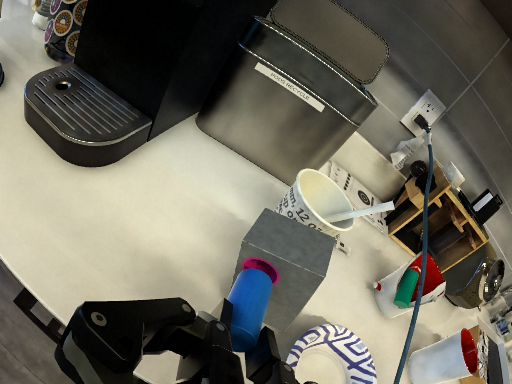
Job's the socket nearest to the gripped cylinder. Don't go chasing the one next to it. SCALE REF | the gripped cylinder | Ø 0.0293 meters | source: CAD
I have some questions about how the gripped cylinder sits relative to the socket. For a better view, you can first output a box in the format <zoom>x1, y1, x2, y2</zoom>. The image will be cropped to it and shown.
<zoom>170, 210, 320, 360</zoom>
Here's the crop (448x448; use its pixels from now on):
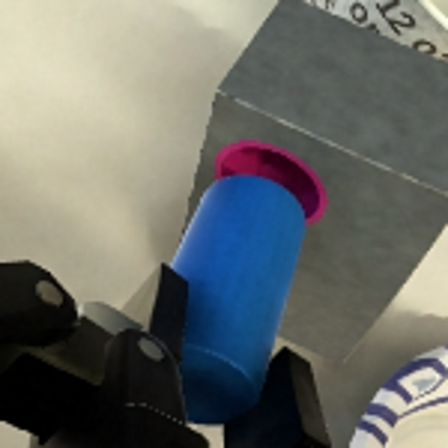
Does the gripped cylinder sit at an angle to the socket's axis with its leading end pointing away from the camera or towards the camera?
Away
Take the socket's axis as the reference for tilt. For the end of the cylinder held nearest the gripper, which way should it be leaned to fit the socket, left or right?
left
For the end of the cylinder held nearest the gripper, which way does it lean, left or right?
right
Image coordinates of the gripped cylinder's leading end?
(252, 216)
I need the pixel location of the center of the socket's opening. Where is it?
(269, 186)
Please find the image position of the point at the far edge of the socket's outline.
(254, 213)
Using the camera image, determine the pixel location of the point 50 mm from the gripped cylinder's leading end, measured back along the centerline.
(203, 351)
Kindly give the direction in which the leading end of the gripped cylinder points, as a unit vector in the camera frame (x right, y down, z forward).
[0.21, -0.32, 0.92]
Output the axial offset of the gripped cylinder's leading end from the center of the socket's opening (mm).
11.4 mm
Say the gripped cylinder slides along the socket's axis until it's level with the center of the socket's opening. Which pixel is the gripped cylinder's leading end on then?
(269, 187)
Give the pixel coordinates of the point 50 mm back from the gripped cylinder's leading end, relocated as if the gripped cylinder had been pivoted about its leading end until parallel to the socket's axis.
(167, 363)
